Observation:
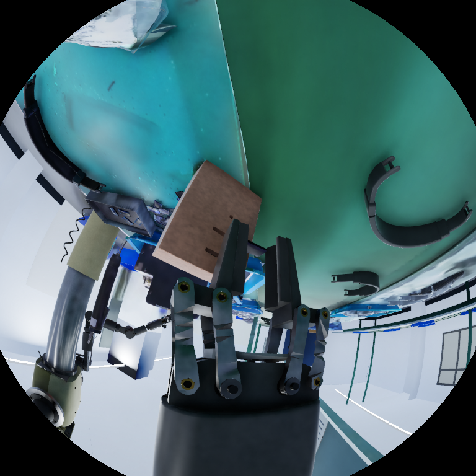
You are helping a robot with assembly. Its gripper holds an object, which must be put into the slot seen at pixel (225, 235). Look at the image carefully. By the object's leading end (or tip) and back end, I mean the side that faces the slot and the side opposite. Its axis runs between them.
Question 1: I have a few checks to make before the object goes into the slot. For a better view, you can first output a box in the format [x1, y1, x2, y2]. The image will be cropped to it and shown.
[190, 210, 290, 310]
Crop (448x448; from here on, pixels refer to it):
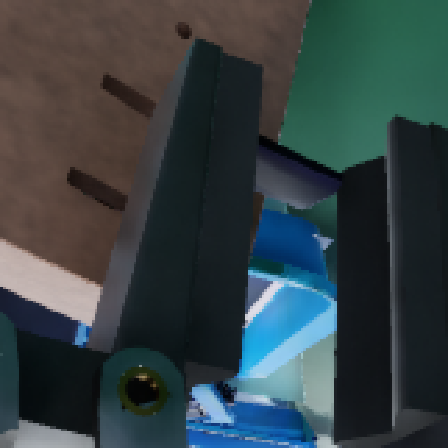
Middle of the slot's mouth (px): [156, 112]
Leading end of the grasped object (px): [246, 183]
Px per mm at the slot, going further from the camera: 3.7
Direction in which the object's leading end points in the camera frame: [-0.49, 0.38, 0.78]
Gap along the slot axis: 19.7 mm
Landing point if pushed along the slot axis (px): [190, 202]

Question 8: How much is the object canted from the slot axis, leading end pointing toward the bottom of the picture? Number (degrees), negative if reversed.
8

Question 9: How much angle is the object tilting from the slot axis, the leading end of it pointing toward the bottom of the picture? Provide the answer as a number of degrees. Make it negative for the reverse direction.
8

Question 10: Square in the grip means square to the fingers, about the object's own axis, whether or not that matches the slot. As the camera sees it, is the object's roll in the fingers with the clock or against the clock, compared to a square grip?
with the clock

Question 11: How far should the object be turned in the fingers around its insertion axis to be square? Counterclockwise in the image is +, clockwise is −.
3°
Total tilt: 9°
